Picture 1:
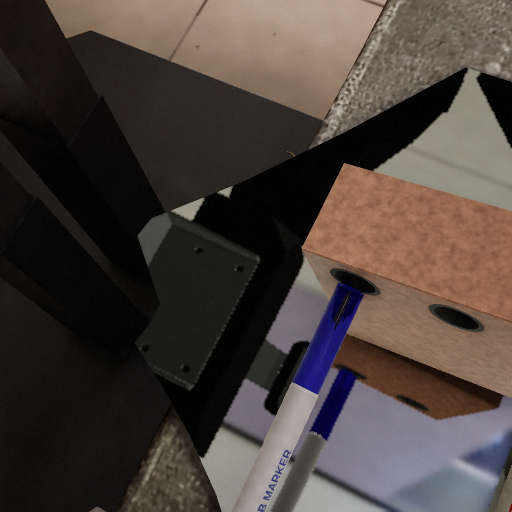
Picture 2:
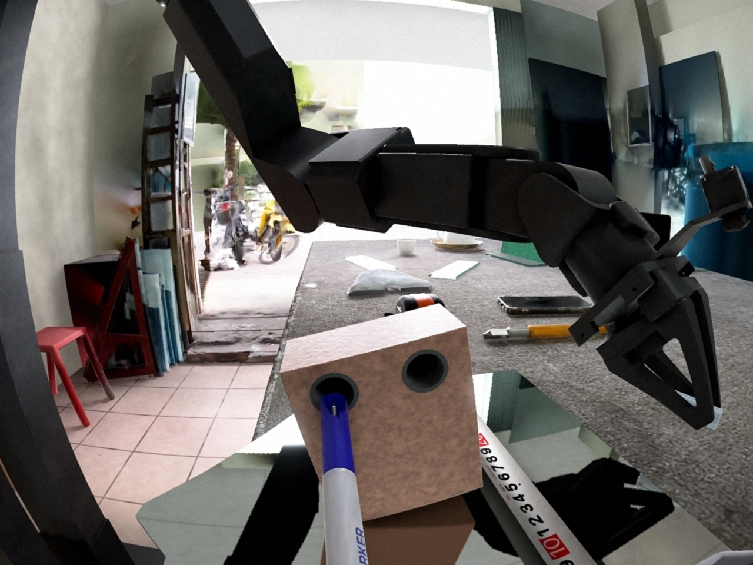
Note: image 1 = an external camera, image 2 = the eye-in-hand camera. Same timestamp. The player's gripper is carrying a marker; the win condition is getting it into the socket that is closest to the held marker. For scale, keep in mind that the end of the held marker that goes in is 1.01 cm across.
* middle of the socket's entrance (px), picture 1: [354, 282]
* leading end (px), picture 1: [351, 288]
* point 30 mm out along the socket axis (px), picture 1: [319, 358]
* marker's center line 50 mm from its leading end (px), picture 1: [290, 419]
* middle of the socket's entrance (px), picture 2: [334, 394]
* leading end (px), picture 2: [333, 402]
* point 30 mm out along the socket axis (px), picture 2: [338, 438]
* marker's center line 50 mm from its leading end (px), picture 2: [341, 507]
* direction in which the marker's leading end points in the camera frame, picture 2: [-0.14, -0.34, 0.93]
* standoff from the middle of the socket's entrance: 2.2 mm
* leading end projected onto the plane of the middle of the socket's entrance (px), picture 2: [333, 399]
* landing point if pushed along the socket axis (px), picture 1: [353, 283]
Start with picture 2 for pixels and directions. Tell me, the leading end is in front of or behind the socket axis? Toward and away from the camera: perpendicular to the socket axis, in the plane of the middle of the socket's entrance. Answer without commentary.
behind
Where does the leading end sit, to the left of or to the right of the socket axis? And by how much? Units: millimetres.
left, 0.5 mm
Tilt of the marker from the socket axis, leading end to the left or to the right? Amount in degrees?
right, 0.7°
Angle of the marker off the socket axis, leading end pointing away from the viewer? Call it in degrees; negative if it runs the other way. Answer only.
-8.4
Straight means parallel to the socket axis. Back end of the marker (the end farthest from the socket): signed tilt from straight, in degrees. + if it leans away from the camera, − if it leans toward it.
8.4°
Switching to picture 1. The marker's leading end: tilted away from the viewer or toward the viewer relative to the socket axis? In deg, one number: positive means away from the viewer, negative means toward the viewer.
-8.4
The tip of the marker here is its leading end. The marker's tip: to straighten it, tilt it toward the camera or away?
Away, by 8.4°.
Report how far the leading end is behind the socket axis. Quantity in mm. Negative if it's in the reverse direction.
+2.3
